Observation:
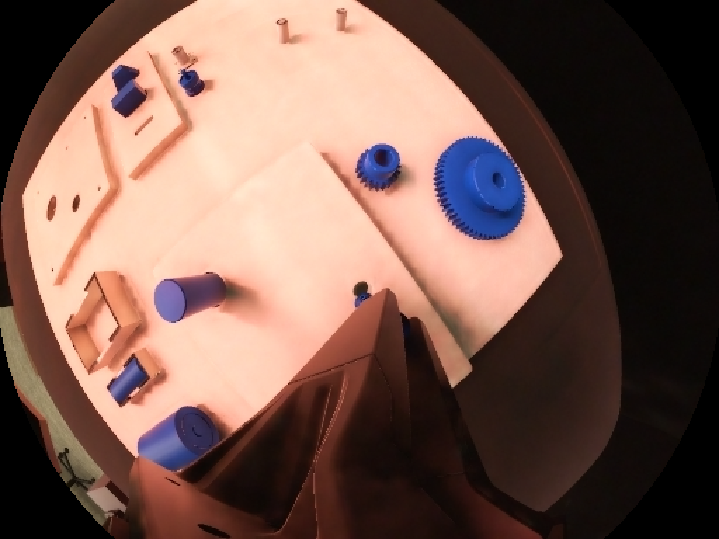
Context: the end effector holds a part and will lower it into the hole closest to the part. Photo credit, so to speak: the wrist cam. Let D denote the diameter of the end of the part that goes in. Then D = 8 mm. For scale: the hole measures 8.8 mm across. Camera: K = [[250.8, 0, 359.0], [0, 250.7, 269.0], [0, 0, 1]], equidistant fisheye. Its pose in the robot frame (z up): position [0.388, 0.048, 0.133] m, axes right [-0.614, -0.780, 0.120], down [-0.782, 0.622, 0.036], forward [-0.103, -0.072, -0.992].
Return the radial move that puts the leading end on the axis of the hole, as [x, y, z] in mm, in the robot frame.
[1.0, -2.8, 0.0]

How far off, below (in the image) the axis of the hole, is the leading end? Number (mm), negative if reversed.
2.5

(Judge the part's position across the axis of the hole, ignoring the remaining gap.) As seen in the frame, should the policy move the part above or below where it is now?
Above

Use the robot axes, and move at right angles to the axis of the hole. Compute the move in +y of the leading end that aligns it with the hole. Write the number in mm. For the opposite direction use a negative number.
-2.8

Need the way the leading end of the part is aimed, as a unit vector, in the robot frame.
[0.25, 0.03, -0.97]

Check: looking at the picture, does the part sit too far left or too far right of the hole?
Too far left
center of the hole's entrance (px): (363, 291)
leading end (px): (364, 301)
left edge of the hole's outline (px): (353, 291)
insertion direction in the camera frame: [-0.12, -0.04, 0.99]
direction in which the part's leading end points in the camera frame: [-0.29, -0.21, 0.93]

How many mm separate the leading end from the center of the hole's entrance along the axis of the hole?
Hard to tell when looking along the axis: roughly 12 to 24 mm. A side view would help.
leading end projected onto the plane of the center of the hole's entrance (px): (359, 296)
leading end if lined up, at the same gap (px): (368, 295)
